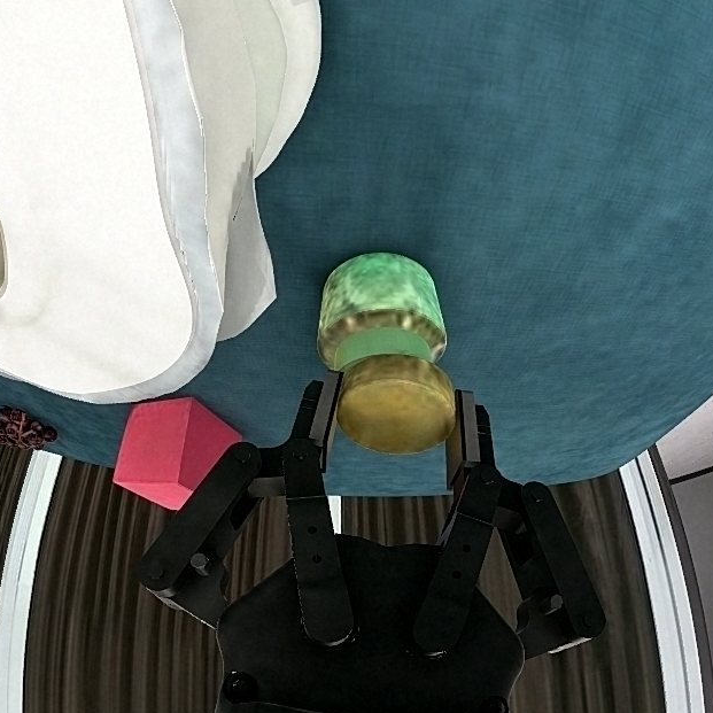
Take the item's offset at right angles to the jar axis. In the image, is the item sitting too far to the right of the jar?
Yes

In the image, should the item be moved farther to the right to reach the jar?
No

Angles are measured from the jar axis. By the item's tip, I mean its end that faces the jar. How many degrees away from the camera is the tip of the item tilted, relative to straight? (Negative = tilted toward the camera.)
13°

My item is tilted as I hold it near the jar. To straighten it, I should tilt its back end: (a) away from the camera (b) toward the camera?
a

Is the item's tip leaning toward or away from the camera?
It's leaning away from the camera.

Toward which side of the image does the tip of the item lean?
Right

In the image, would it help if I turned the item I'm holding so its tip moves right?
No
